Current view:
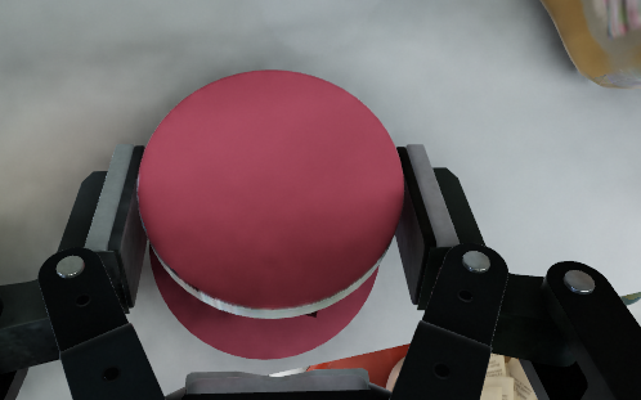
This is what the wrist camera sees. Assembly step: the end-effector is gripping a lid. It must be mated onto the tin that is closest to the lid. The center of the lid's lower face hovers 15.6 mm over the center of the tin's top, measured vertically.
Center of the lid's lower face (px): (271, 189)
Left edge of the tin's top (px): (147, 238)
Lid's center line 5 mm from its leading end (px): (270, 180)
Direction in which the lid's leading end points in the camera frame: [0.00, 0.48, 0.88]
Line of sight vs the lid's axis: 25.6°
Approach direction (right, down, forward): [-0.11, 0.12, 0.99]
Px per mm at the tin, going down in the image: 3.6
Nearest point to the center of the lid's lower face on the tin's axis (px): (274, 239)
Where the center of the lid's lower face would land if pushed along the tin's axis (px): (265, 193)
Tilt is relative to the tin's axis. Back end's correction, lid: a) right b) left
a
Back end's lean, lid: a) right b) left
b
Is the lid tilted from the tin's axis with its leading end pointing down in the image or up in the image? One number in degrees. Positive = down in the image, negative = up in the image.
21.3
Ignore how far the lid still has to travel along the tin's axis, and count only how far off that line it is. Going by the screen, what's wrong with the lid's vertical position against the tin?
It's high
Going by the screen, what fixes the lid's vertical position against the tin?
Bring it lower
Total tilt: 22.1°
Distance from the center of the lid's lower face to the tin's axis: 12.6 mm
